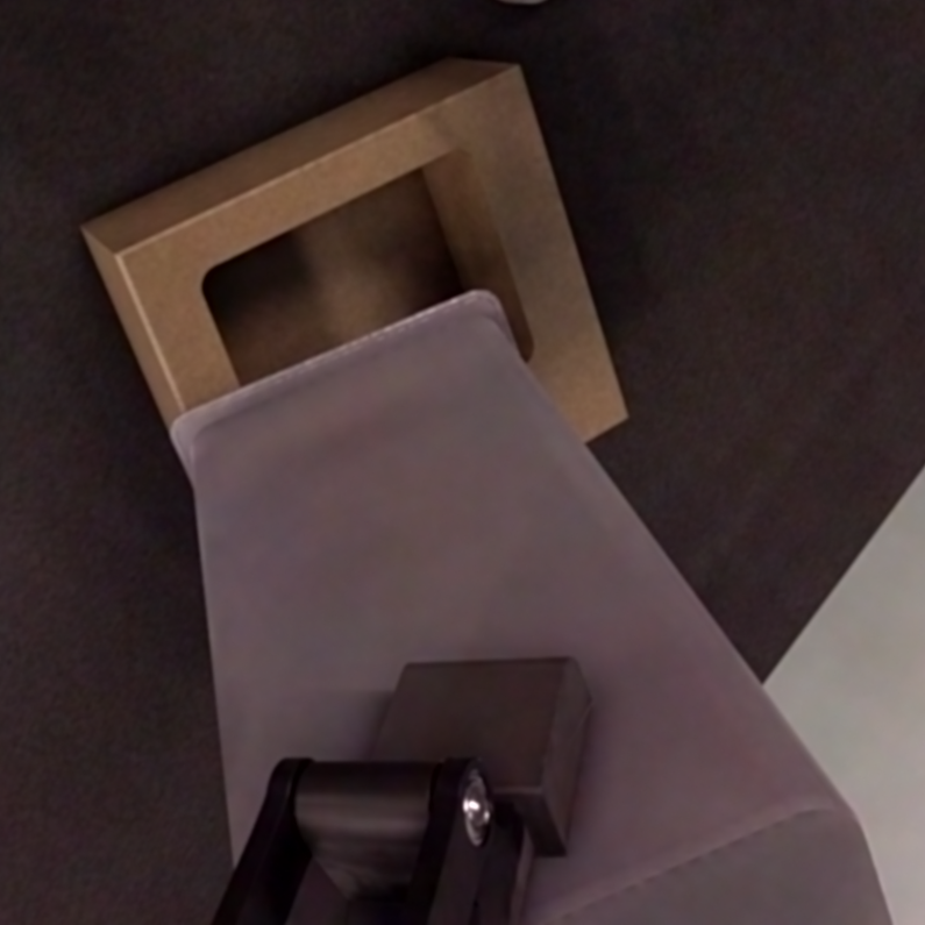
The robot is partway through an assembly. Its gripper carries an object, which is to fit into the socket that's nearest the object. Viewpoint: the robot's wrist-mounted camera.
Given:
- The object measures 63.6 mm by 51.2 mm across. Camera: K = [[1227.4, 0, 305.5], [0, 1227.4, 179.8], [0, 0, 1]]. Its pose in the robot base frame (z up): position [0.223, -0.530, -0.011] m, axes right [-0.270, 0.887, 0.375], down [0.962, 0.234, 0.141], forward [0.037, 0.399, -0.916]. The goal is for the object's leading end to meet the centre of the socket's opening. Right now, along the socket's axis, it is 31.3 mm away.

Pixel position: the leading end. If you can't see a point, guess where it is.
[376, 467]
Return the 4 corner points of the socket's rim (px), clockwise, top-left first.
[194, 275], [468, 142], [539, 357], [285, 498]
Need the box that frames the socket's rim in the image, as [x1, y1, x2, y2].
[194, 142, 539, 498]
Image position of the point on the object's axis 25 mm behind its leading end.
[405, 539]
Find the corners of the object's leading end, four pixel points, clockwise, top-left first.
[162, 418], [490, 280], [576, 512], [269, 642]
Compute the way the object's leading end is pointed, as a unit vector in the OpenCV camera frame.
[-0.13, -0.25, 0.96]
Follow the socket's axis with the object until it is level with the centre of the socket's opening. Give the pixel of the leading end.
[312, 413]
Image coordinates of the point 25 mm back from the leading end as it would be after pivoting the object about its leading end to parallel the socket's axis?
[441, 520]
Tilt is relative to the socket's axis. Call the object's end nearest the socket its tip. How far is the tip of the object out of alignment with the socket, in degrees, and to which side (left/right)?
14 degrees, right
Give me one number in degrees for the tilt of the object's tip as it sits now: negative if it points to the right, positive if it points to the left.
-14°
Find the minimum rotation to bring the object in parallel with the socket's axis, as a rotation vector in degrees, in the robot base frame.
[-12, -10, 0]
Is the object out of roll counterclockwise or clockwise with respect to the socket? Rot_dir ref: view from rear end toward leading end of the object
counterclockwise
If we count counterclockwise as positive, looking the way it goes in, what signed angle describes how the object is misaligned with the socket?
2°
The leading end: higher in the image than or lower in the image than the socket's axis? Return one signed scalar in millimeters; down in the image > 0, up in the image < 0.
18.8
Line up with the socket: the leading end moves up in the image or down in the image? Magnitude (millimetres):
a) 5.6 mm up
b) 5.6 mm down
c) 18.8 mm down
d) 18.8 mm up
d
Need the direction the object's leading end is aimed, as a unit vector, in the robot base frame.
[-0.17, 0.21, -0.96]
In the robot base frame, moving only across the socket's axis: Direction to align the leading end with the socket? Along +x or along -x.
-x
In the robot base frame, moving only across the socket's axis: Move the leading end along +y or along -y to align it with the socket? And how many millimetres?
8.7 mm +y
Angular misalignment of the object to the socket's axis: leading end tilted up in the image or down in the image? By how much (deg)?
6 deg up
